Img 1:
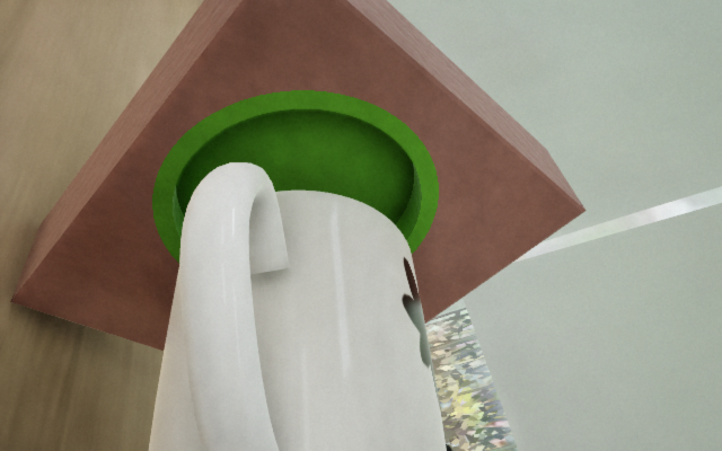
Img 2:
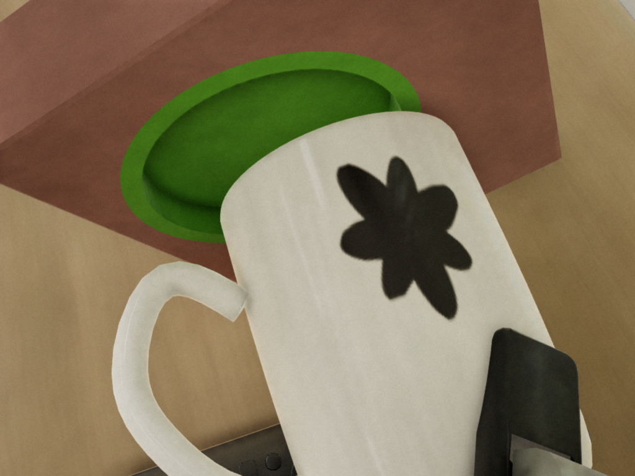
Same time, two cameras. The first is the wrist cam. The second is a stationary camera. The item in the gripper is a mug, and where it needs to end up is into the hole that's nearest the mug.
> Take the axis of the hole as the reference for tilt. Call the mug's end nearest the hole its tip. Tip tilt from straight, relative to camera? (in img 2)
5° toward the camera.

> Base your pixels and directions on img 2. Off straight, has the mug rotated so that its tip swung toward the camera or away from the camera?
Toward the camera

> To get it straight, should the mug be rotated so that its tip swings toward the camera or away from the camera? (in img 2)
Away from the camera

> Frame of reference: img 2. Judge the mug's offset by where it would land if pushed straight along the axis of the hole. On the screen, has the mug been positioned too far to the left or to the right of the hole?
It has been positioned too far to the right.

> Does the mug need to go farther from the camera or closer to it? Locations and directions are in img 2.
Closer to the camera, by 11.3 mm.

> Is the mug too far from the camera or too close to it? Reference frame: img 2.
Too far from the camera, by 11.3 mm.
